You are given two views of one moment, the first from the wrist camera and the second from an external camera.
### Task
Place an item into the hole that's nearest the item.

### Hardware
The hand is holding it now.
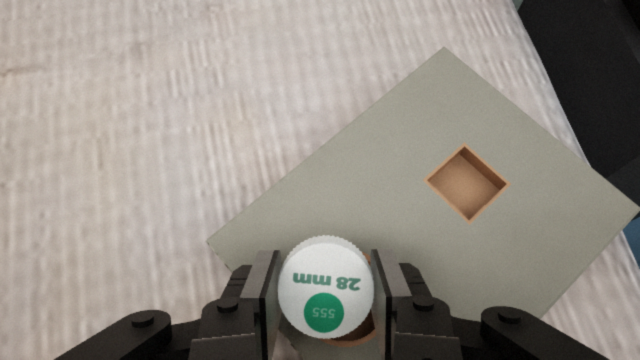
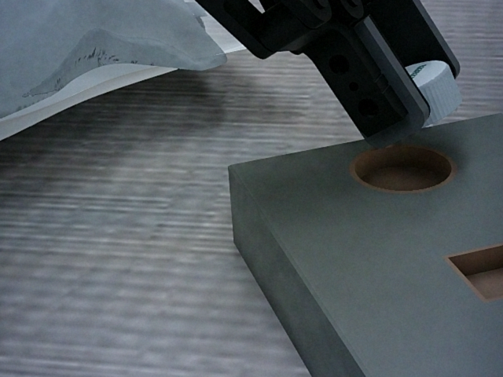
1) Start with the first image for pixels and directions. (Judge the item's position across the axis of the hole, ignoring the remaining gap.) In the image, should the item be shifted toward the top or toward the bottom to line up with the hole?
Toward the bottom

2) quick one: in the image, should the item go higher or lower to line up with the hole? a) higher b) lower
b

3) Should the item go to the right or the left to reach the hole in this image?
The right

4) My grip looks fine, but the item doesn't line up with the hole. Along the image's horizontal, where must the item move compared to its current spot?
To the right of it.

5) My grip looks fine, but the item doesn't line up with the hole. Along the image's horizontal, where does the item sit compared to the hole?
To the left of it.

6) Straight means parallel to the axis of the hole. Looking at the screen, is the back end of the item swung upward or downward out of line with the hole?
downward

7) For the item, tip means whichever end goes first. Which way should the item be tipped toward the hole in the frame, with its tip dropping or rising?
dropping

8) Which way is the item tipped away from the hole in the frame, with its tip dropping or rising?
rising
